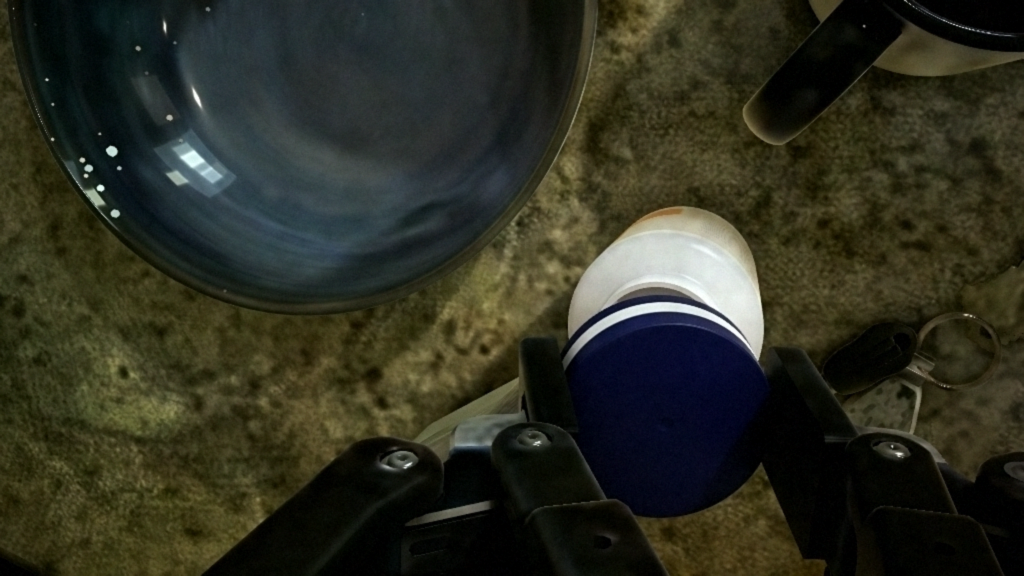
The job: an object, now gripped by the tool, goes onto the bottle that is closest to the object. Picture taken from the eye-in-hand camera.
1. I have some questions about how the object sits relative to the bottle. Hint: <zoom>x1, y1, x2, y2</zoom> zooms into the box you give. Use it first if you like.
<zoom>510, 150, 880, 520</zoom>
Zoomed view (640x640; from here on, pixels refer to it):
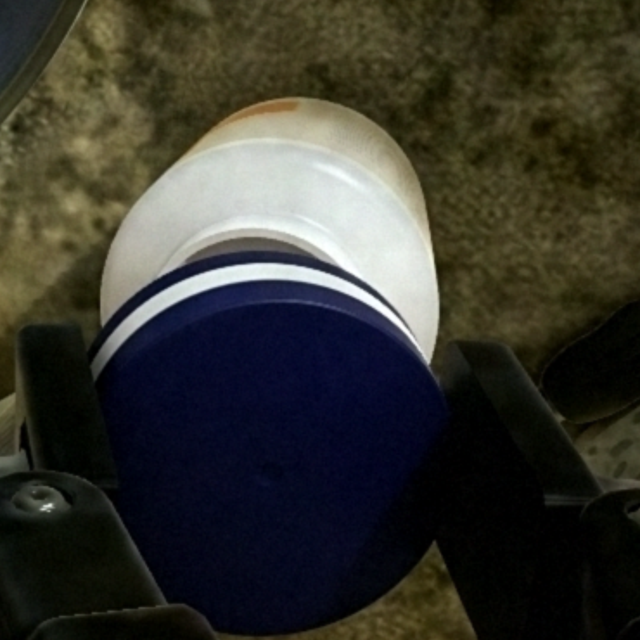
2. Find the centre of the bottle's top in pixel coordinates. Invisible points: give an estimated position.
(253, 342)
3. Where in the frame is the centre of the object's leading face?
(249, 419)
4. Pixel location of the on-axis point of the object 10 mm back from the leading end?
(264, 460)
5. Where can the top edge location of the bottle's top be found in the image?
(256, 226)
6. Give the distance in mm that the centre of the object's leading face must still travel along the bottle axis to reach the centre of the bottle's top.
Hard to tell from nearly end-on: probably 25 to 48 mm. A side view would settle it.
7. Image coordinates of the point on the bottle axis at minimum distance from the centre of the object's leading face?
(223, 426)
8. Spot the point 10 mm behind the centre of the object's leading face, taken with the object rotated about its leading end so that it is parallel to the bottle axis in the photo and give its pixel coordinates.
(241, 446)
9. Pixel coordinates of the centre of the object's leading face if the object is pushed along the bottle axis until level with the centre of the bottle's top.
(274, 336)
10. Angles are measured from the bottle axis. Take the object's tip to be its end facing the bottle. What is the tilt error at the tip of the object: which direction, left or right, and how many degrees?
Left, 13°
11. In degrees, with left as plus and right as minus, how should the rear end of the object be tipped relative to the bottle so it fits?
+13°
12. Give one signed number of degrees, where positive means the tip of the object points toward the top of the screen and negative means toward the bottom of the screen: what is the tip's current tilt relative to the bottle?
9
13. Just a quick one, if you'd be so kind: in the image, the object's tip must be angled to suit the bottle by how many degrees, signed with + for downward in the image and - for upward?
+9°
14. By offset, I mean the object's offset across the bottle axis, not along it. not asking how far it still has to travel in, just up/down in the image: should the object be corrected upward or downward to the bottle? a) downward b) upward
a
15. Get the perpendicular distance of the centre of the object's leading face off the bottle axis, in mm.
3.0
